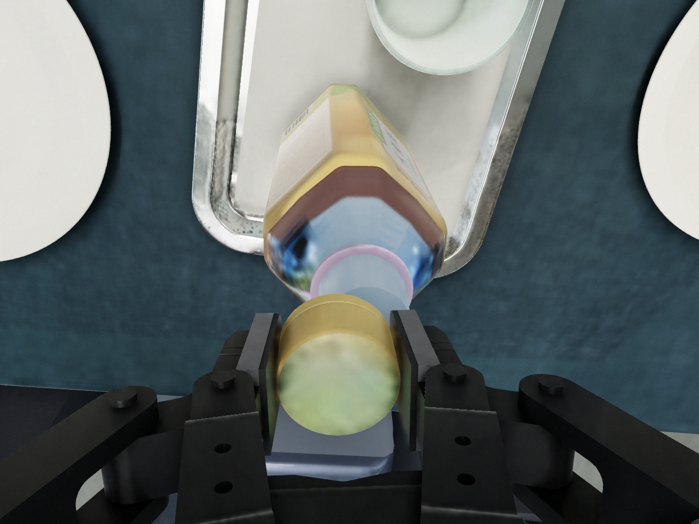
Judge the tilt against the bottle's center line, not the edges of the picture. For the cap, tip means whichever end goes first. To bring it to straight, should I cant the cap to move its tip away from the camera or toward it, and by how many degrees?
Tip toward the camera, 5°
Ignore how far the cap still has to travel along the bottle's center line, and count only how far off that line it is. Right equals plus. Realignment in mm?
9.3 mm
